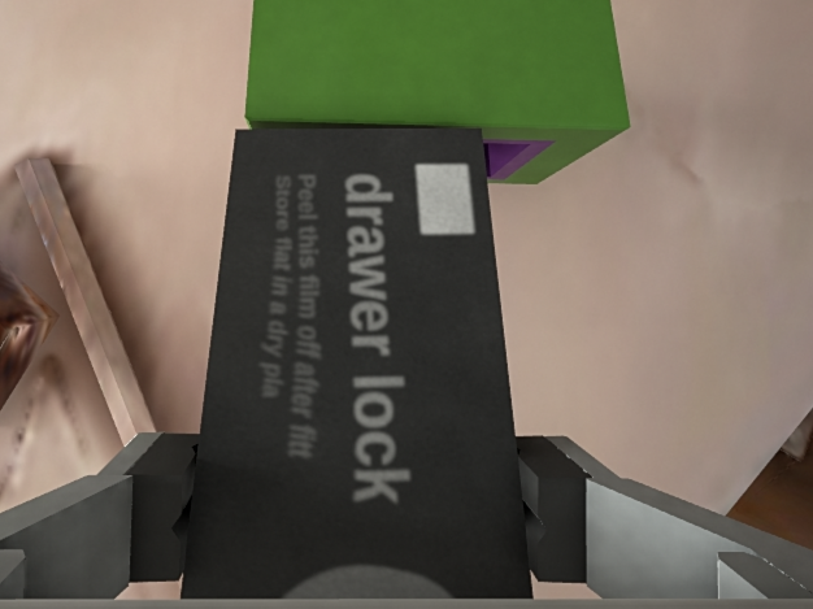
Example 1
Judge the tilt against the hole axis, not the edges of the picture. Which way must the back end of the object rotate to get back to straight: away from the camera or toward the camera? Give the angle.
Toward the camera, 2°
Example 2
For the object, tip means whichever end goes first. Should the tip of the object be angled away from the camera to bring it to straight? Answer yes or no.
yes
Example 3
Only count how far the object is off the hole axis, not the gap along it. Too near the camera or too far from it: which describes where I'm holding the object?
Too near the camera.
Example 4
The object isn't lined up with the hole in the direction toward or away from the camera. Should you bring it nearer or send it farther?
Farther
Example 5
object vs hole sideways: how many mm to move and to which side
14 mm, right
